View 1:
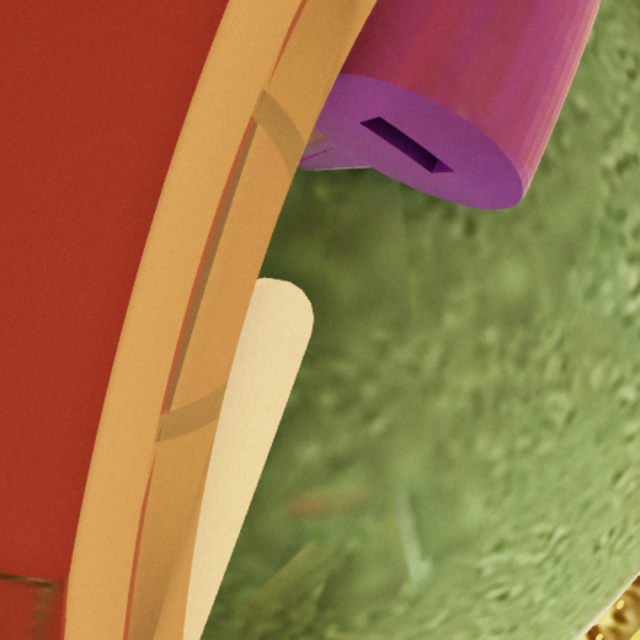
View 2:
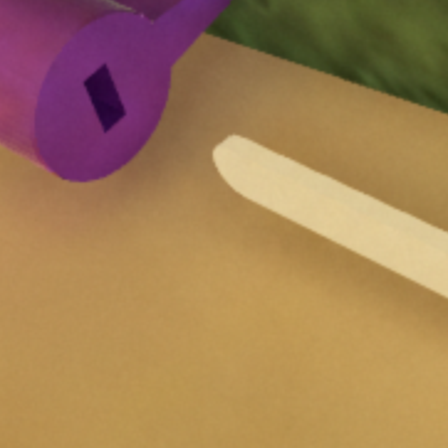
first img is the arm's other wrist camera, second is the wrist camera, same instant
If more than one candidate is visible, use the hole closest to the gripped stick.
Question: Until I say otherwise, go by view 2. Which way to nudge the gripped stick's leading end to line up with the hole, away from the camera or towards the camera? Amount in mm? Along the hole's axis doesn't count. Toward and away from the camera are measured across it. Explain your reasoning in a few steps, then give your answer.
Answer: View 2: leading end at (222, 156), hole at (105, 98)
View 1: leading end at (283, 280), hole at (407, 146)
Let g be the gap along the axis, d the offset away from view 2's camera, and s the offset downward in view 2
s ≈ -0.1 mm
In view 2 it looks 12.0 mm out along the axis: 0.74 g + 0.67 d = 12.0
In view 1 it looks -3.6 mm across the axis (right is positive): -1.0 d - 0.07 s = -3.6
Solving: g = 13.0 mm, d = 3.6 mm
Final answer: Towards, 3.6 mm
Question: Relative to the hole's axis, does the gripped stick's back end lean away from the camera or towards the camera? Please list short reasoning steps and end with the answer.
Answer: If it were straight, the gripped stick would be seen about 52° from end-on
It's seen about 46° from end-on
Its back end leans 52 - 46 = 6° towards the camera, so its leading end points away from the camera
Final answer: Towards
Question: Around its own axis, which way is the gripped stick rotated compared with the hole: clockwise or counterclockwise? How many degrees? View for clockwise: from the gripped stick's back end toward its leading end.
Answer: Clockwise, 3°
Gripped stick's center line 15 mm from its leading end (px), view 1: (217, 476)
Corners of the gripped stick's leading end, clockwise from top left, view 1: (247, 268), (257, 270), (319, 293), (307, 290)
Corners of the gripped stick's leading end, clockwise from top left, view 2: (207, 142), (221, 130), (236, 170), (222, 182)
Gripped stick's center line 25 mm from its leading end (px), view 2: (415, 249)
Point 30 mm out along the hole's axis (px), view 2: (340, 217)
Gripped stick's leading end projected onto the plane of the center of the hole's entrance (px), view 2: (128, 109)
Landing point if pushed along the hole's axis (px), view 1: (360, 126)
